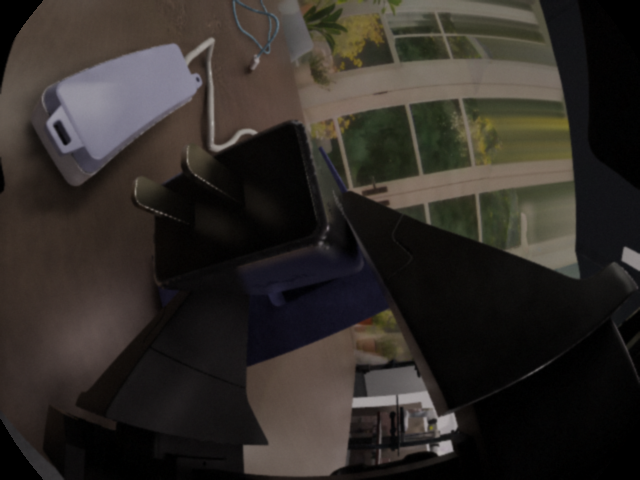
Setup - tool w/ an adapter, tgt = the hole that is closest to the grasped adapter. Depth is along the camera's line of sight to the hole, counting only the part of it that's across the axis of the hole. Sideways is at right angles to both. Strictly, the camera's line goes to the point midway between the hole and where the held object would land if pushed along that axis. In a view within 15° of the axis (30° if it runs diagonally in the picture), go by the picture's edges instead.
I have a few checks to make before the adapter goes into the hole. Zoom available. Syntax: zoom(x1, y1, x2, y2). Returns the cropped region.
zoom(130, 70, 450, 390)
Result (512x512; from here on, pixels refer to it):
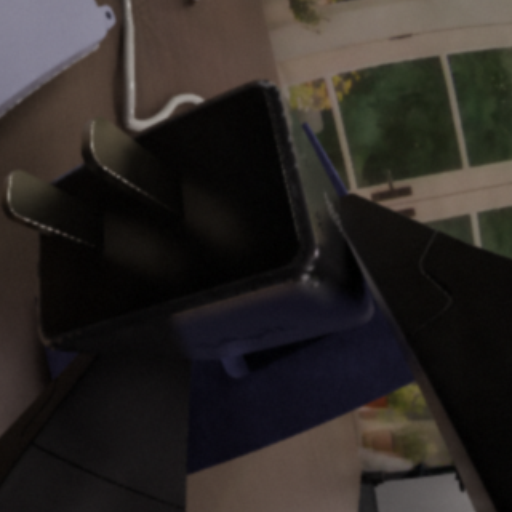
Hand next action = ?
Roll the adapter 12.2° anticlockwise, as seen from its back end. Move the adapter 2.9 mm toward the bottom of the picture and 2.7 mm away from the viewer. Then guide it straight in.
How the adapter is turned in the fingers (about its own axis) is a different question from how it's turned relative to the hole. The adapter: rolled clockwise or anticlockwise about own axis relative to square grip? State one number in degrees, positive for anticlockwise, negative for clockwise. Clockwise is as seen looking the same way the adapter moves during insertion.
-5.0
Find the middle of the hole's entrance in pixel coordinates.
[278, 301]
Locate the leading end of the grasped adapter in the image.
[276, 288]
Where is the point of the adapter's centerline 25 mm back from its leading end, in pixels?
[230, 264]
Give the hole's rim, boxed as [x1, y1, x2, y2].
[195, 219, 374, 382]
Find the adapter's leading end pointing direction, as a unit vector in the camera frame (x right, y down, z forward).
[0.27, 0.21, 0.94]
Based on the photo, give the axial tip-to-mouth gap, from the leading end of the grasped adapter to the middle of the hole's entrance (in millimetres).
12.6
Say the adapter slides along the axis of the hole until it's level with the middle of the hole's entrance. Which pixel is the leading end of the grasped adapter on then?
[291, 295]
